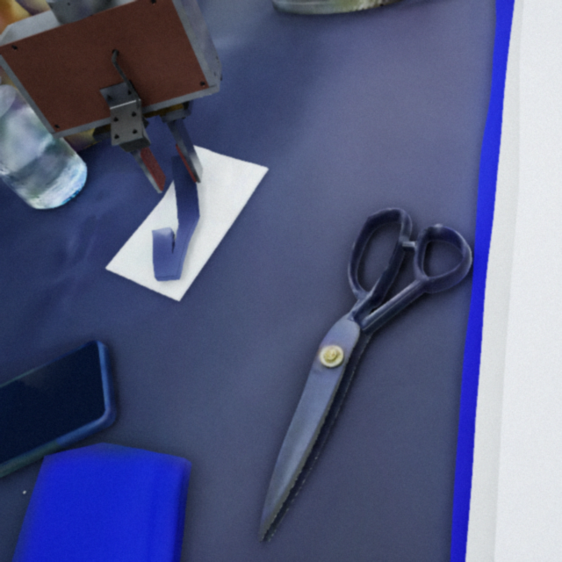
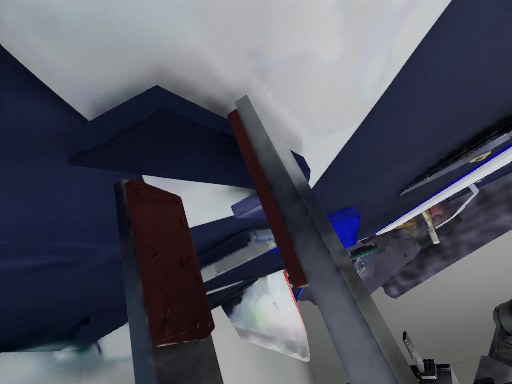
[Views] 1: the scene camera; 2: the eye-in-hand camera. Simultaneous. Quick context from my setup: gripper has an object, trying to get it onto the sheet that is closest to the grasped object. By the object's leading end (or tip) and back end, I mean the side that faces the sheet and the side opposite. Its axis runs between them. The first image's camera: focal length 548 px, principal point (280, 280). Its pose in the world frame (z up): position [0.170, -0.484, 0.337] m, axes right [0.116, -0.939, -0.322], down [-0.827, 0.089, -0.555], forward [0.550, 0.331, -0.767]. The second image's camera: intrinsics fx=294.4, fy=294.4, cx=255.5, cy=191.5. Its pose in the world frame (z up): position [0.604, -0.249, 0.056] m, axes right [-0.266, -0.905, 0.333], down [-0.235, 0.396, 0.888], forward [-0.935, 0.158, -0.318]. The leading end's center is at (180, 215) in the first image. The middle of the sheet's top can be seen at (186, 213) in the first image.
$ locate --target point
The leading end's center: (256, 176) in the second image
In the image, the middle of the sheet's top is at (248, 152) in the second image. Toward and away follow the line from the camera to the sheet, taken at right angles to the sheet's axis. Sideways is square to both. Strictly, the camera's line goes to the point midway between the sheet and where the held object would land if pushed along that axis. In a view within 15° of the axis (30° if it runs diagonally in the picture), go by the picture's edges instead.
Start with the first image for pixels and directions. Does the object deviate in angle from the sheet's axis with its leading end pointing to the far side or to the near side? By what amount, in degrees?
3 degrees to the far side
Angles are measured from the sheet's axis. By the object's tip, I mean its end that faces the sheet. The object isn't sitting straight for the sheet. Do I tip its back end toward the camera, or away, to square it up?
Away
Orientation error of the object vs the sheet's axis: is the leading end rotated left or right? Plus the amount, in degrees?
1 degree left
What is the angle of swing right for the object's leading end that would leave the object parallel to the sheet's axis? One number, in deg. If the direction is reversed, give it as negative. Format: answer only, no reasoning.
1
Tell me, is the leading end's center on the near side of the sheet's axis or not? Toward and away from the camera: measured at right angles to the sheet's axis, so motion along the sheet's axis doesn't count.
Yes
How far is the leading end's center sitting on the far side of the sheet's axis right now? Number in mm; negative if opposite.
-5.4
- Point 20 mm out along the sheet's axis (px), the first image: (177, 199)
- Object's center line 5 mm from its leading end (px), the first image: (177, 211)
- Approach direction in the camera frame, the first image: [0.32, 0.55, 0.77]
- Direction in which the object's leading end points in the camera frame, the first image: [0.28, 0.53, 0.80]
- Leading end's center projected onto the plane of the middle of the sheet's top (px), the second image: (250, 160)
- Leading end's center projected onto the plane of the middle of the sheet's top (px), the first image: (183, 220)
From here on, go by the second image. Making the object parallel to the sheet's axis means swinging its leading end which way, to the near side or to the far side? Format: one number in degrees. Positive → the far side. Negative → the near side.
1
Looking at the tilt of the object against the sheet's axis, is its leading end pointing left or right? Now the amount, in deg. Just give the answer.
3 degrees left
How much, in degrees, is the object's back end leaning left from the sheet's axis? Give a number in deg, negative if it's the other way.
-3
